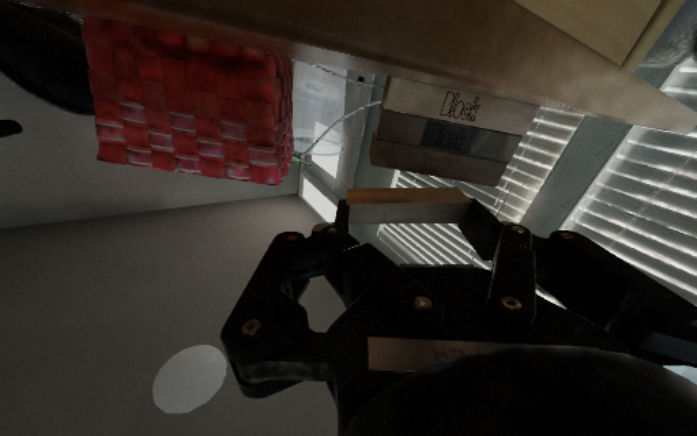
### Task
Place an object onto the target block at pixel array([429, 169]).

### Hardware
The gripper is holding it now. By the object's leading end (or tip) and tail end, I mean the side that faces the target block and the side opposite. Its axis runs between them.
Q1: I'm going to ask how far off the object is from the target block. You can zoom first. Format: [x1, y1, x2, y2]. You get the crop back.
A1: [260, 40, 560, 340]
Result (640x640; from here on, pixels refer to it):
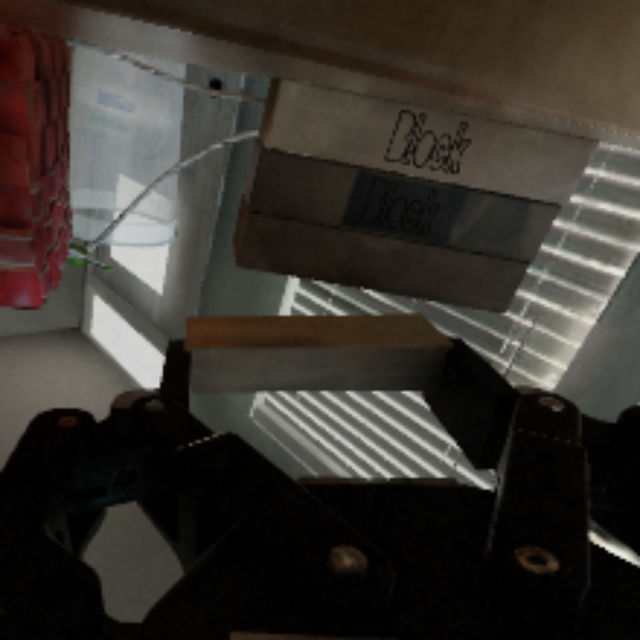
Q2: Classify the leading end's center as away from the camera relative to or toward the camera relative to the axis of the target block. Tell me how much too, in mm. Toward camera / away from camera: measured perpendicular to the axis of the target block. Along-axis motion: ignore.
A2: Hard to tell from this view: probably between 10.0 mm toward and 4.0 mm away. I'd look again from closer, or from another side.
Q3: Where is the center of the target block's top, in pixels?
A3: (361, 276)
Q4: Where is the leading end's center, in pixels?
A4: (310, 329)
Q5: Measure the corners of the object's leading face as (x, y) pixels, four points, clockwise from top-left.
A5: (186, 316), (422, 312), (455, 345), (183, 348)
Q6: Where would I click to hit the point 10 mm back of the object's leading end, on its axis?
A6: (307, 359)
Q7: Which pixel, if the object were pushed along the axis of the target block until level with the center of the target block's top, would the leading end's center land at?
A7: (328, 273)
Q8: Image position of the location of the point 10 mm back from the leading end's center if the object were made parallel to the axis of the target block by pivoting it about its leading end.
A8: (301, 358)
